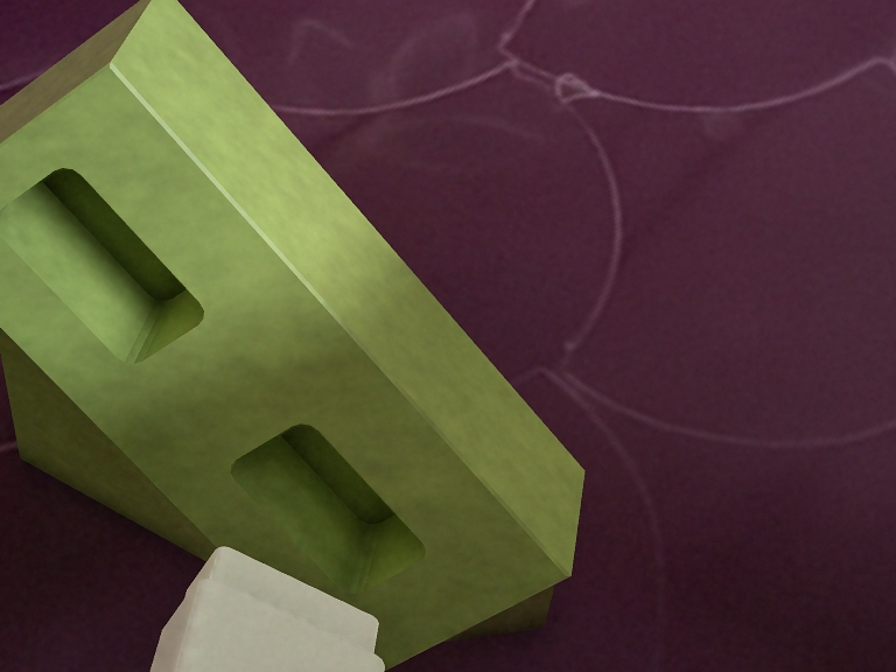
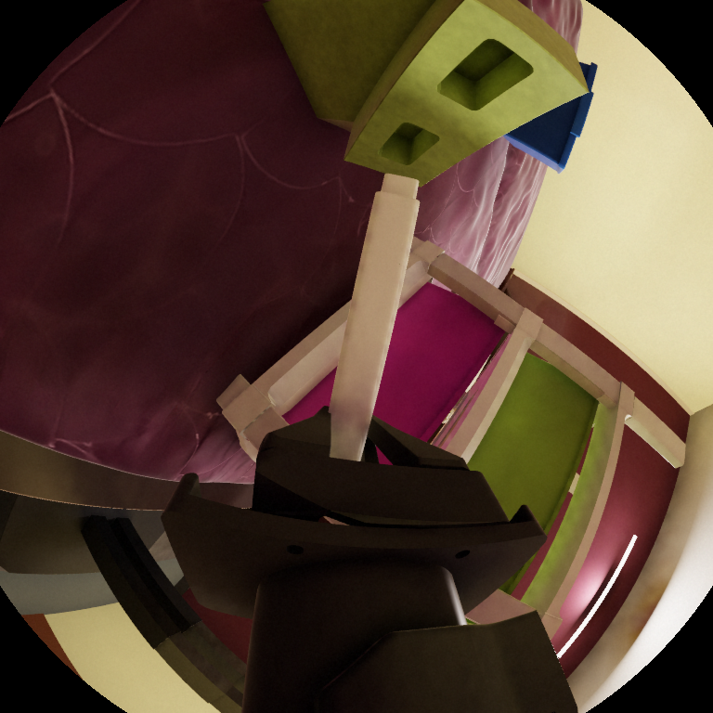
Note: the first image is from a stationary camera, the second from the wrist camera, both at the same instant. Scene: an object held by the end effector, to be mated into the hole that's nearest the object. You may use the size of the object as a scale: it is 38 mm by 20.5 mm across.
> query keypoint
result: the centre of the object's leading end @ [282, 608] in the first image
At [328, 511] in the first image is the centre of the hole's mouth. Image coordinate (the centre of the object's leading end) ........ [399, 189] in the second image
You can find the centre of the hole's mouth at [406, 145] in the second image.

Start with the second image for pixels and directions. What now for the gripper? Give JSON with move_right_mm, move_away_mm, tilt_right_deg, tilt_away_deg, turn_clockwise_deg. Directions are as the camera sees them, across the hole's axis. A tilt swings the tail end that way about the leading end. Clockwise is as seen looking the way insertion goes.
{"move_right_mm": -0.4, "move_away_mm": 3.2, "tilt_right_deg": 2, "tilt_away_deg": -4, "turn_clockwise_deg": 21}
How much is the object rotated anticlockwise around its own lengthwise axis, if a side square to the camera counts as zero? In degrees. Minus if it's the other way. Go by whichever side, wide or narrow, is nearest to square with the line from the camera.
1
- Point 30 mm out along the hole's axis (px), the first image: [298, 610]
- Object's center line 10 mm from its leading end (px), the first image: [273, 647]
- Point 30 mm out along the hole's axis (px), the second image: [399, 189]
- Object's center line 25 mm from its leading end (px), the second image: [390, 233]
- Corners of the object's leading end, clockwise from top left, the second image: [384, 172], [419, 180], [411, 204], [383, 198]
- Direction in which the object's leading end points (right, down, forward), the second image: [0.21, -0.96, -0.17]
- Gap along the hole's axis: 32 mm
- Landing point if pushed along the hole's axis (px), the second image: [407, 142]
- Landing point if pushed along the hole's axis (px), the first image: [315, 502]
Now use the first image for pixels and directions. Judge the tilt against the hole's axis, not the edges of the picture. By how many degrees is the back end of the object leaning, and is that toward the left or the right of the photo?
3°, toward the right.
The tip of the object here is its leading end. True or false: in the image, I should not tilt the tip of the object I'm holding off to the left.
True
